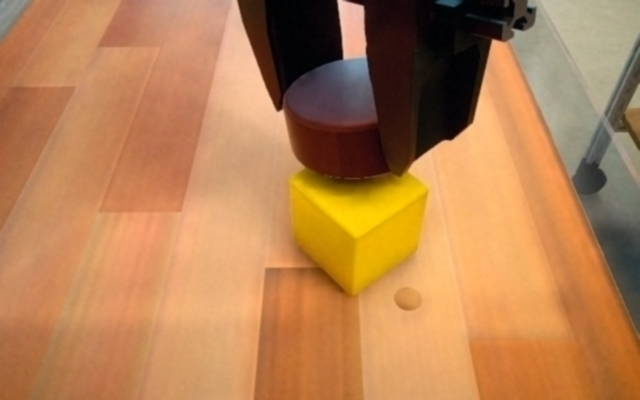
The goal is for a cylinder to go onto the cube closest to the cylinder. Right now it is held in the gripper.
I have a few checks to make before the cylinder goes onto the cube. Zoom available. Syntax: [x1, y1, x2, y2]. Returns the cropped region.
[210, 0, 500, 290]
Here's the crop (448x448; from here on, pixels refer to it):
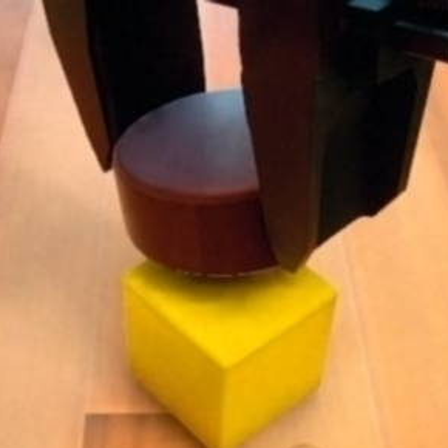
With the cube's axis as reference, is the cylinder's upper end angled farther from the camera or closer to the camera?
farther
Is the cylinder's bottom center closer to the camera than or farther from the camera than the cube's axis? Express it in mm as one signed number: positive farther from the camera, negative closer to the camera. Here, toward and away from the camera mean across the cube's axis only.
12.6
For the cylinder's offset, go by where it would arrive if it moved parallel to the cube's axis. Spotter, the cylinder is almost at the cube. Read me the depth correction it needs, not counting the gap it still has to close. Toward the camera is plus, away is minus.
+12.6 mm
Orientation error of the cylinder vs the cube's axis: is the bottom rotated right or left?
right
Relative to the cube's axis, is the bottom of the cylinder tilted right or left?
right
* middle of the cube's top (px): [229, 280]
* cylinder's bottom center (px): [235, 213]
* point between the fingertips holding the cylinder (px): [232, 192]
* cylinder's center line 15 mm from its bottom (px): [227, 143]
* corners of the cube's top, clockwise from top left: [119, 272], [233, 208], [341, 288], [223, 366]
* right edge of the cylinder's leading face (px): [347, 205]
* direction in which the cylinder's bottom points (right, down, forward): [0.14, 0.77, 0.62]
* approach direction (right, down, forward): [0.01, 0.69, 0.73]
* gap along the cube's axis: 5.5 mm
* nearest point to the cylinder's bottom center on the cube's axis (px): [230, 259]
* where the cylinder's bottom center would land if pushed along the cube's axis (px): [234, 235]
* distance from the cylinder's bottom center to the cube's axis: 12.6 mm
